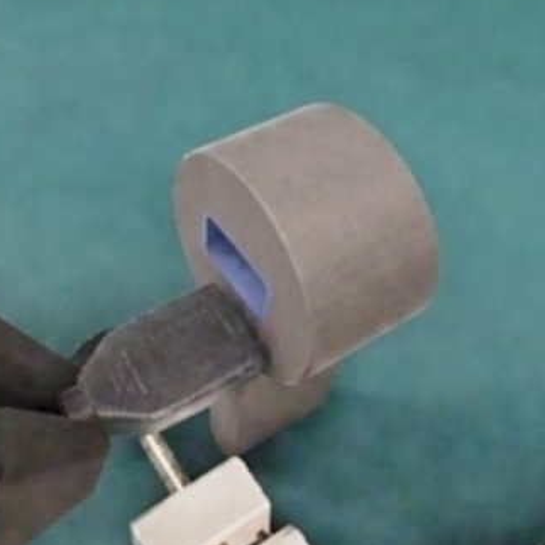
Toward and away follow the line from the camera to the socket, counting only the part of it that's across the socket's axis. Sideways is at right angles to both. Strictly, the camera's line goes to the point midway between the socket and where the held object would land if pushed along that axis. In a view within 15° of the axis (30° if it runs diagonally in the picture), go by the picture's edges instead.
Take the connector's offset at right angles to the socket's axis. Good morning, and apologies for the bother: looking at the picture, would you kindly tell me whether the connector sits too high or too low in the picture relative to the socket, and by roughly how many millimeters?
Too low, by 9.9 mm
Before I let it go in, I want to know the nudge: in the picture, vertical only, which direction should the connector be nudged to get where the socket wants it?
Up
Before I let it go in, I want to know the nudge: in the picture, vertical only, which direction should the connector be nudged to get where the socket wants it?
Up
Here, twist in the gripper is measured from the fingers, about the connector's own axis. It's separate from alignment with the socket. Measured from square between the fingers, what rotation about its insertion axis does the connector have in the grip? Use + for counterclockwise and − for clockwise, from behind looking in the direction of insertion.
-16°
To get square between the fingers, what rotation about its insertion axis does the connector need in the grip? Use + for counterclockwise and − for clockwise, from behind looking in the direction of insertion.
16°
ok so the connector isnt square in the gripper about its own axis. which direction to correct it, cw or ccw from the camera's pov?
ccw
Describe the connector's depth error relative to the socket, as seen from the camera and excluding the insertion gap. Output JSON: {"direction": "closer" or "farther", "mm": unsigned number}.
{"direction": "farther", "mm": 5.9}
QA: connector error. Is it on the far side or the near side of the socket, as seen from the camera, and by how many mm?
Far side, 5.9 mm
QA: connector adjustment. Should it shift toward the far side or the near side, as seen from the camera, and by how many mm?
Near side, 5.9 mm
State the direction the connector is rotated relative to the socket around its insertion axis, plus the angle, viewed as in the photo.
clockwise, 9°
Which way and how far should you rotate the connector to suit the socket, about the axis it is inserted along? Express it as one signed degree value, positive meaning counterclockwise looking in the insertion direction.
+9°
